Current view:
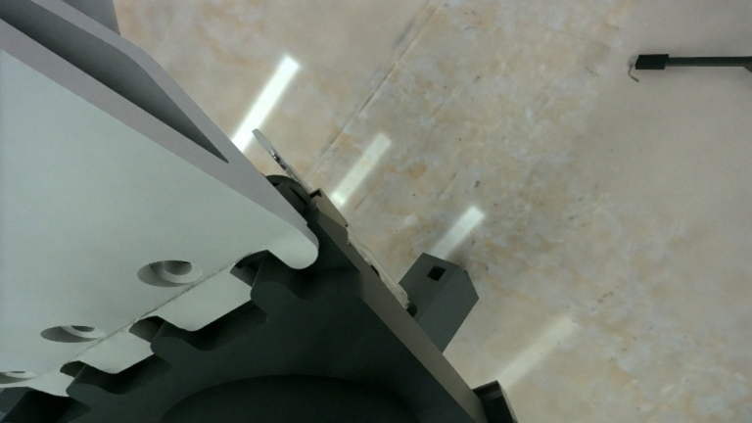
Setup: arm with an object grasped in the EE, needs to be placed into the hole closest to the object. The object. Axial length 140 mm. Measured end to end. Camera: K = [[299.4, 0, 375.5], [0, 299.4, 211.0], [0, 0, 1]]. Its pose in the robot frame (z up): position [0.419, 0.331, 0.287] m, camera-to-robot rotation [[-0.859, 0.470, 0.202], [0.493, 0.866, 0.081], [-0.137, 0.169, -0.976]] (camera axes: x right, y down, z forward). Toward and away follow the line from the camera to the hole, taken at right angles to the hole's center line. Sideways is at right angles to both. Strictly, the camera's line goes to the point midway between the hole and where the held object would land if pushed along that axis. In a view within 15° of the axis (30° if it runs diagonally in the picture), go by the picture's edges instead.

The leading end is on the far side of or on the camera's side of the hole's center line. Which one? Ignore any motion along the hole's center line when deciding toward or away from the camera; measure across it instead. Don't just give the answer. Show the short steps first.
Leading end at [402, 304], hole at [406, 311]
Gap along the axis ≈ 9.6 mm
Pushed straight in, it lands at [408, 312]
Its miss has a component of 1.8 px towards the camera
Scale that way ≈ 1.14 px/mm
Offset = 1.8 / 1.14 = 1.6 mm
Final answer: camera's side

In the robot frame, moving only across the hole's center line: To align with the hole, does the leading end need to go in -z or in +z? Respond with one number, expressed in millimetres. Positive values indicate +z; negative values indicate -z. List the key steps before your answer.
Move right ≈ -0.5 mm, along [-0.93, -0.16, -0.34]
Move away from the camera ≈ 1.6 mm, along [0.38, -0.40, -0.83]
z: -0.5 × -0.34 + 1.6 × -0.83 = -1.2 mm
Final answer: -1.2

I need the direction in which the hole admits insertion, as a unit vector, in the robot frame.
[0.00, 0.90, -0.43]

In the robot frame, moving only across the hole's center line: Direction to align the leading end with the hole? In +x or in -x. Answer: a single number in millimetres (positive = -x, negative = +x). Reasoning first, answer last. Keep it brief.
Move right ≈ -0.5 mm, along [-0.93, -0.16, -0.34]
Move away from the camera ≈ 1.6 mm, along [0.38, -0.40, -0.83]
x: -0.5 × -0.93 + 1.6 × 0.38 = 1.1 mm
Final answer: -1.1

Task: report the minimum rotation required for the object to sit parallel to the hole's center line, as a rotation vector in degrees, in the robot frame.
[1, 0, 0]

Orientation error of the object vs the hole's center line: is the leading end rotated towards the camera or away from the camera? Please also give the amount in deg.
1° away

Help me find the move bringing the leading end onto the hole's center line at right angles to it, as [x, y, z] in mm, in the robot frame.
[1.1, -0.5, -1.1]

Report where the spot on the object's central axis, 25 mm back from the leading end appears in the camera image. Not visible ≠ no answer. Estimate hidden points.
[383, 283]

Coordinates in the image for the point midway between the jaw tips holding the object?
[360, 258]

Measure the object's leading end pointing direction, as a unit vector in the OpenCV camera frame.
[0.50, 0.70, 0.51]

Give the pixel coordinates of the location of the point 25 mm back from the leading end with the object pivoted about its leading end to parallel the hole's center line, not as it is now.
[383, 282]
